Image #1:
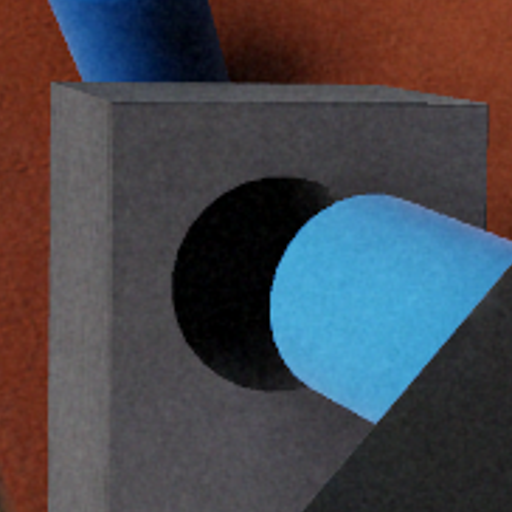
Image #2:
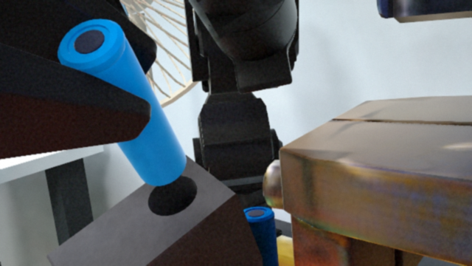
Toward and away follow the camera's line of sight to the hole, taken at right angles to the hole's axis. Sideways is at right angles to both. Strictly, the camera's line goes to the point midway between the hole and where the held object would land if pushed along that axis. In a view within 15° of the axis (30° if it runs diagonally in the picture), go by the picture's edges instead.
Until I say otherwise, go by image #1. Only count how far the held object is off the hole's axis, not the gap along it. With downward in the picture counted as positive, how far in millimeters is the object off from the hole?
-0.9 mm
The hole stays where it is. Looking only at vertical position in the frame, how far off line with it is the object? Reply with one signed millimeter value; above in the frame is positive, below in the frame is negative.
+0.9 mm
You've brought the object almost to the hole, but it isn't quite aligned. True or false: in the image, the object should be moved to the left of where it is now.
True
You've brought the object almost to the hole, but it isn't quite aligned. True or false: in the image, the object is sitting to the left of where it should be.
False
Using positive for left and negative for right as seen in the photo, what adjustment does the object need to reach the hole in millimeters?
+2.4 mm
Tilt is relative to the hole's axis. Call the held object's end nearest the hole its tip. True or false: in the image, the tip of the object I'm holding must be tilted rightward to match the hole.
True
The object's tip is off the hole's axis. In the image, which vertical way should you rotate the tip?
Down
